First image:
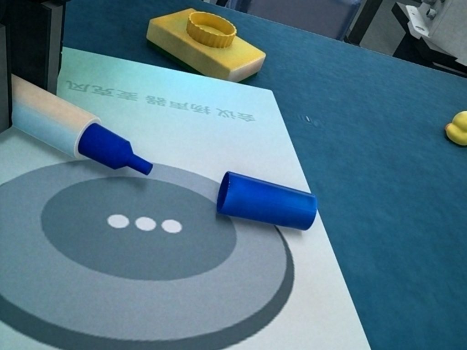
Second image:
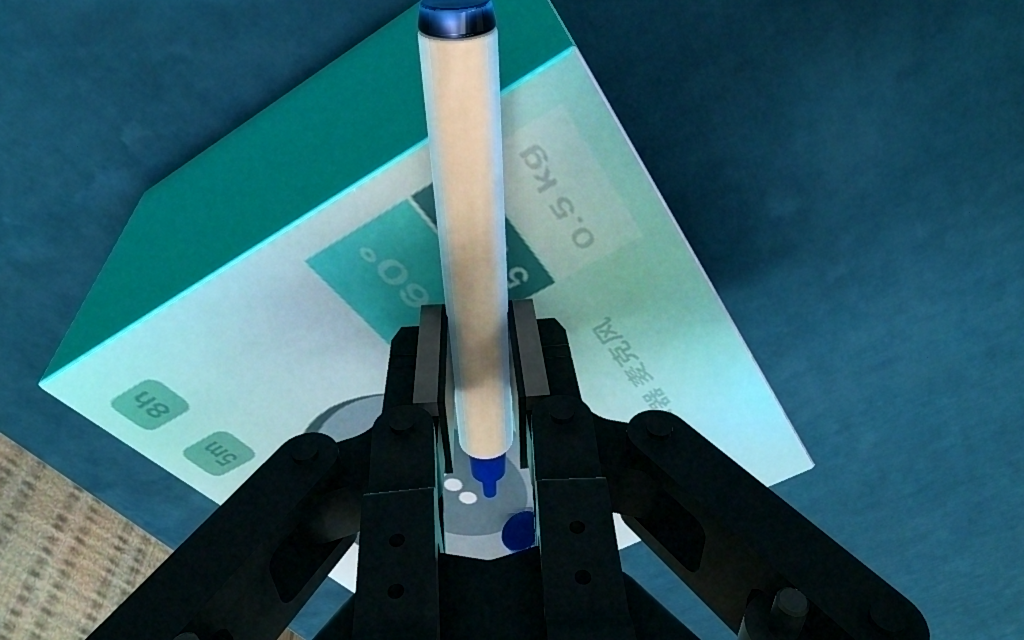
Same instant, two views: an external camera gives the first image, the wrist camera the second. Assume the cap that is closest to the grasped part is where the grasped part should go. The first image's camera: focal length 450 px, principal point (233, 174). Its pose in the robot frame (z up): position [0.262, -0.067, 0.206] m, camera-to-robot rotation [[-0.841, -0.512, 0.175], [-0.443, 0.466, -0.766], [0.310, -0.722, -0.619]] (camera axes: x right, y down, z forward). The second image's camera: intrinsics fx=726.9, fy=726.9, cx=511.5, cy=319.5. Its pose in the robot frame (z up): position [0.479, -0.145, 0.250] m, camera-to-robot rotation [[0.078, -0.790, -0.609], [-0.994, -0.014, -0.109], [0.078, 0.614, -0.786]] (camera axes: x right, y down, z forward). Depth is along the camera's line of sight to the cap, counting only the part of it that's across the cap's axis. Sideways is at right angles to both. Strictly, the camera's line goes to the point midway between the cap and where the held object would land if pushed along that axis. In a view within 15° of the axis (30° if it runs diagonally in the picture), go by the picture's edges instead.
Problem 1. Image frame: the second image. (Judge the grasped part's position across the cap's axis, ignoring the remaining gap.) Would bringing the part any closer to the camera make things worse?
Yes

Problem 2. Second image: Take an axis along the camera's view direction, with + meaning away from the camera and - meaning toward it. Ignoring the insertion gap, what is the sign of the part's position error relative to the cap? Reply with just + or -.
-

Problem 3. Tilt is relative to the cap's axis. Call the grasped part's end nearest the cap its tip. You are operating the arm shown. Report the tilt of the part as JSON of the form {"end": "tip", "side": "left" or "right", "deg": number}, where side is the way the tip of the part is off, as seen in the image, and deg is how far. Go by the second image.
{"end": "tip", "side": "left", "deg": 20}
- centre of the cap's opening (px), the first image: (222, 192)
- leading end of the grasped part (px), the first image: (149, 169)
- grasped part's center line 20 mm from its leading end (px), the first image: (94, 141)
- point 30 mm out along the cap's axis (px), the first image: (130, 170)
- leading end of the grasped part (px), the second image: (490, 492)
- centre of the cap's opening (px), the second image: (521, 530)
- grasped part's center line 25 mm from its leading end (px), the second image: (485, 432)
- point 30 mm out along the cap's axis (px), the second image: (481, 475)
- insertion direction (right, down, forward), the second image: [0.40, 0.70, 0.59]
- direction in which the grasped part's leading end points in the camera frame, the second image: [0.03, 0.80, 0.60]
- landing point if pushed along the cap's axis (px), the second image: (522, 536)
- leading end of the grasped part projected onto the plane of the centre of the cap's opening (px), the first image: (224, 187)
